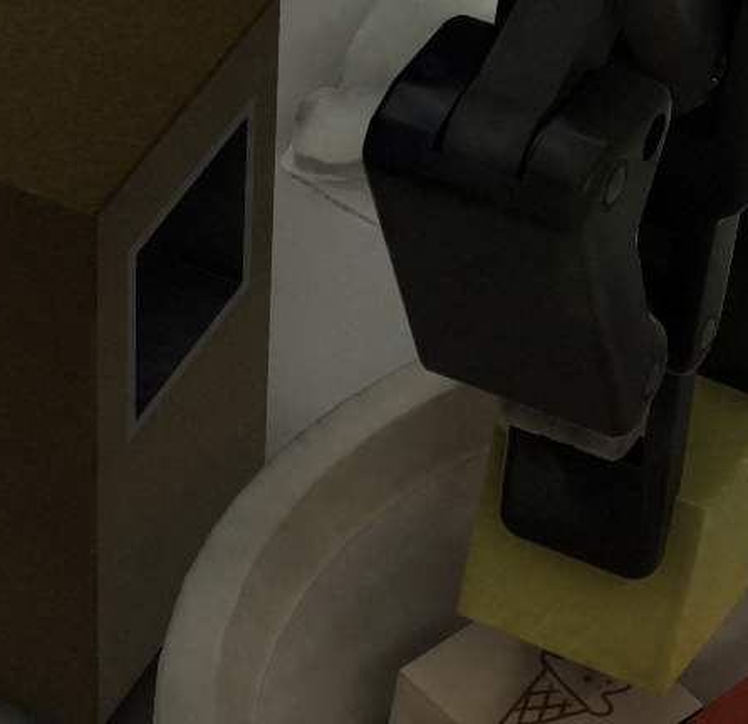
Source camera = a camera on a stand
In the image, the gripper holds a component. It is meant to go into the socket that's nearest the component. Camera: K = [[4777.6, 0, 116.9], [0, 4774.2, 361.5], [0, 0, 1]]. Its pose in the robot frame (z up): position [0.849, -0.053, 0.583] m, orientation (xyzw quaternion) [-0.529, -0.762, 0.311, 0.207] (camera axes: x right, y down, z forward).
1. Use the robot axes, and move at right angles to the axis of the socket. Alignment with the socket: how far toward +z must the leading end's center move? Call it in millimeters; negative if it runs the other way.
-1.3
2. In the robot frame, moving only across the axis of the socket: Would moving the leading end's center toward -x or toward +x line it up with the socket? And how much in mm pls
13.7 mm -x
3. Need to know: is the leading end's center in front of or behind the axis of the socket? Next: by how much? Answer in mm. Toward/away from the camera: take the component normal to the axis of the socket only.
10.1 mm in front
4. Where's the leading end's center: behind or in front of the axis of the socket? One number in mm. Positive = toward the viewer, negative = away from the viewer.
10.1
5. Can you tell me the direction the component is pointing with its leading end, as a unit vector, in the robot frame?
[-0.14, -0.99, 0.01]
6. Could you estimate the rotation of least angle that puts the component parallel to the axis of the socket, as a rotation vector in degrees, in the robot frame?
[0, 0, 0]
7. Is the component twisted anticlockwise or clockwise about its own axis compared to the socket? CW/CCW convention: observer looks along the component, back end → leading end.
clockwise
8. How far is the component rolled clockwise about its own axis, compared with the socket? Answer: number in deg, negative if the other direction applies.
15
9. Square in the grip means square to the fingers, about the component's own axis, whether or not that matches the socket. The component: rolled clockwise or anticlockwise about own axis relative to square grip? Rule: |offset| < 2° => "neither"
clockwise
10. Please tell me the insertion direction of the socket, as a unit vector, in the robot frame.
[-0.14, -0.99, 0.00]
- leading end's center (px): (519, 470)
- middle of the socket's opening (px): (191, 268)
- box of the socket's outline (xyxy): [135, 115, 247, 422]
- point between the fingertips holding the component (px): (629, 471)
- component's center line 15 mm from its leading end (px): (622, 510)
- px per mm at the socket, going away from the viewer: 2.4
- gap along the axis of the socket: 56.6 mm
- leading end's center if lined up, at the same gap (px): (563, 409)
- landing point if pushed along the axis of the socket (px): (143, 325)
